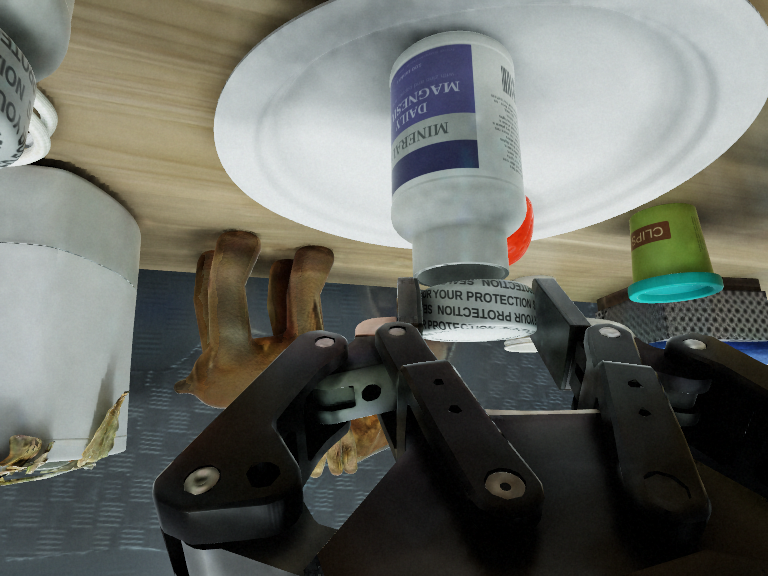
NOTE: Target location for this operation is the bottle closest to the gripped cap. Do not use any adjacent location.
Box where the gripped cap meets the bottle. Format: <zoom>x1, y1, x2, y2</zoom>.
<zoom>350, 210, 540, 400</zoom>
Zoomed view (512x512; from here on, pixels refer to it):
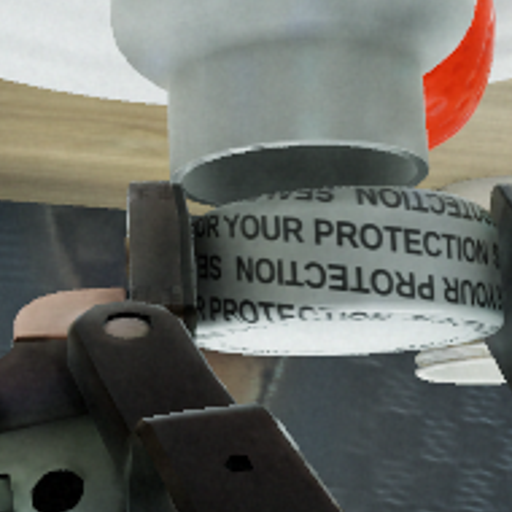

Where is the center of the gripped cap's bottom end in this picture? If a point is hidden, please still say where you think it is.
x=334, y=220

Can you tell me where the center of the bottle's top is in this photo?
x=298, y=180

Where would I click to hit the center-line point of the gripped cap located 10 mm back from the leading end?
x=339, y=296

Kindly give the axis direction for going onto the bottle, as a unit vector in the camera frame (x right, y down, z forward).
[-0.01, -0.97, 0.25]

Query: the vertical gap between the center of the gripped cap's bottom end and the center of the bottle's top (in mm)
3.5

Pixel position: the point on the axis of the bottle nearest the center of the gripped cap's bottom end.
x=299, y=207

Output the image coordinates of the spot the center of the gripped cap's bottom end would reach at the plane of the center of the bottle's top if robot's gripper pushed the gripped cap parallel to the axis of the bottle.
x=333, y=194

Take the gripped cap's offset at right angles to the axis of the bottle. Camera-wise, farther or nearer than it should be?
Farther

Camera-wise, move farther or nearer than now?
Nearer

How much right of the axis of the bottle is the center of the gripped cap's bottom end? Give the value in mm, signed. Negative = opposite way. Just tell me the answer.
4.3

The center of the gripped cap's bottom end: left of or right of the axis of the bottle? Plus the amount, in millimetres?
4.3 mm right

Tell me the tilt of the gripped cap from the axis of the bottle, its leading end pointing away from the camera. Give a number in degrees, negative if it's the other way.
-2
